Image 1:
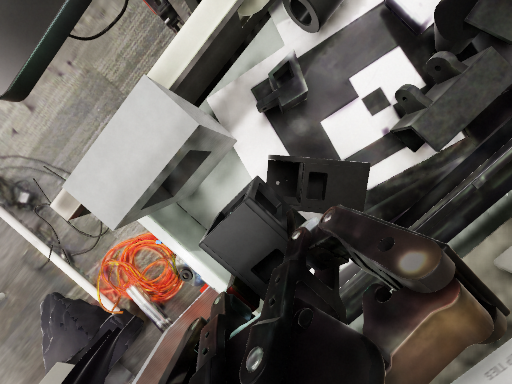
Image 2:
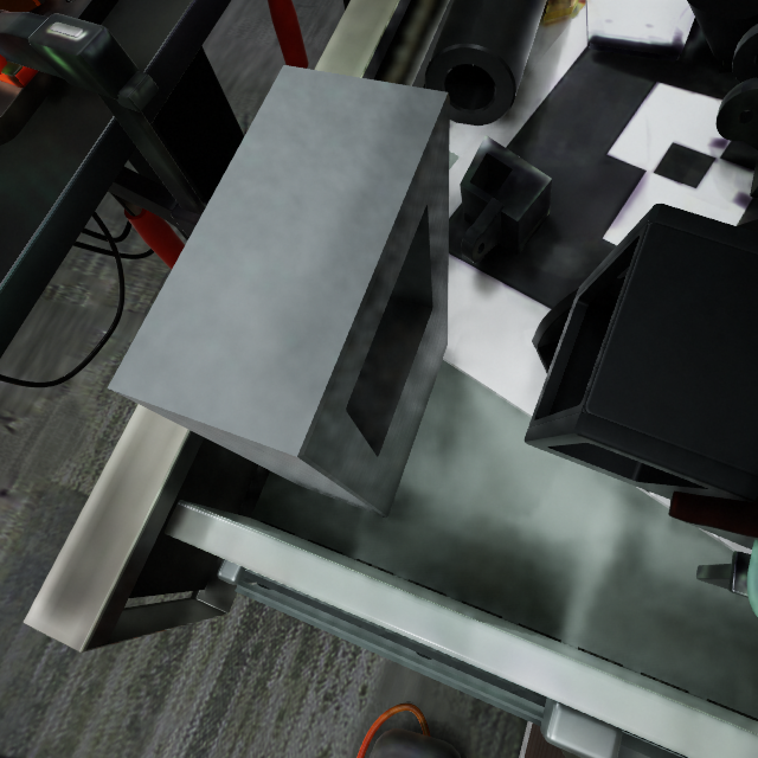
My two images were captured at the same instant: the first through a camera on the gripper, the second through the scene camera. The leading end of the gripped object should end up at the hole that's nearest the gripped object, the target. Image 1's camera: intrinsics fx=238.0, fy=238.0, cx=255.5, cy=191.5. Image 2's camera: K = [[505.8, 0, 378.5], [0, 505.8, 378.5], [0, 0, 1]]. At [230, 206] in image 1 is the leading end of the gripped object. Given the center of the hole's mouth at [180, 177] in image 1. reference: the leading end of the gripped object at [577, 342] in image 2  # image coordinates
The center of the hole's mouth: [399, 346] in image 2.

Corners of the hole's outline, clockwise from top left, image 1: [189, 149], [212, 151], [173, 196], [140, 210]
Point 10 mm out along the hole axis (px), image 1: [191, 187]
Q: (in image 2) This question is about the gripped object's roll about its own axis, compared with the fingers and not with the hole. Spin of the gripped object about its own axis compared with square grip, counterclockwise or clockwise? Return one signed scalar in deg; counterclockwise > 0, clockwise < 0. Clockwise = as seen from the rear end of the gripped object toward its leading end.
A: 1.4
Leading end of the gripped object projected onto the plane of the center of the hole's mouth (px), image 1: [185, 166]
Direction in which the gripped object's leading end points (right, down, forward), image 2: [-0.92, -0.36, 0.13]
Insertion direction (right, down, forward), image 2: [-0.93, -0.29, 0.23]
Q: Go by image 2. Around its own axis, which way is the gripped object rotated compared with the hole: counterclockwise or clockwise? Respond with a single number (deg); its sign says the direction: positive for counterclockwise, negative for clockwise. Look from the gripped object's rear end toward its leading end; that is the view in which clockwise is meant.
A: 9.0
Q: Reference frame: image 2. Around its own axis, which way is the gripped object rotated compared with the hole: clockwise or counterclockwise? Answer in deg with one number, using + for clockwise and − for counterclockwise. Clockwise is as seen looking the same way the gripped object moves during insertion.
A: -9.0
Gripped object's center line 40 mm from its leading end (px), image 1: [273, 246]
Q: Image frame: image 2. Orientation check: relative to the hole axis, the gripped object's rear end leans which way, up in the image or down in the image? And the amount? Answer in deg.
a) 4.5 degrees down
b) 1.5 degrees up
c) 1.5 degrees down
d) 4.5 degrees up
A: a
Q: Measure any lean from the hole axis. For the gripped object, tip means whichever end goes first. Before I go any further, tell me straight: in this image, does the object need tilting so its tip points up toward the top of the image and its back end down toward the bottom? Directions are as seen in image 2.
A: No
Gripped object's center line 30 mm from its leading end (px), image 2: [717, 392]
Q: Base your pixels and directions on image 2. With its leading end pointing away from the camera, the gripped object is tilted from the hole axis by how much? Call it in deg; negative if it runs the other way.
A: -4.8
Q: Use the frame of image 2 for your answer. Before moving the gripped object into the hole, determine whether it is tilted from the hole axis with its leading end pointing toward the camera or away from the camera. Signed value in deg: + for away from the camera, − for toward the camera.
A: -4.8
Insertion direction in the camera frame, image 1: [-0.74, -0.67, -0.04]
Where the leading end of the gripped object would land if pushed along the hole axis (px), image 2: [411, 298]
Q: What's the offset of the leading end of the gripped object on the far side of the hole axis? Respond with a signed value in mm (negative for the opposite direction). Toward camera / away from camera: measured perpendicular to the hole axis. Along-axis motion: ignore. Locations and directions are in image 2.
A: -2
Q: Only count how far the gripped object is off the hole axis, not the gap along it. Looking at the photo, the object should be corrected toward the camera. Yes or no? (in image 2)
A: No
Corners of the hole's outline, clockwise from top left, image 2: [427, 202], [433, 308], [377, 458], [345, 409]
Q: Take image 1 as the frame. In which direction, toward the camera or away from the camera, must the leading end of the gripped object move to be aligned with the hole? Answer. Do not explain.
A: Away
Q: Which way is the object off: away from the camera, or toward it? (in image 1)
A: toward
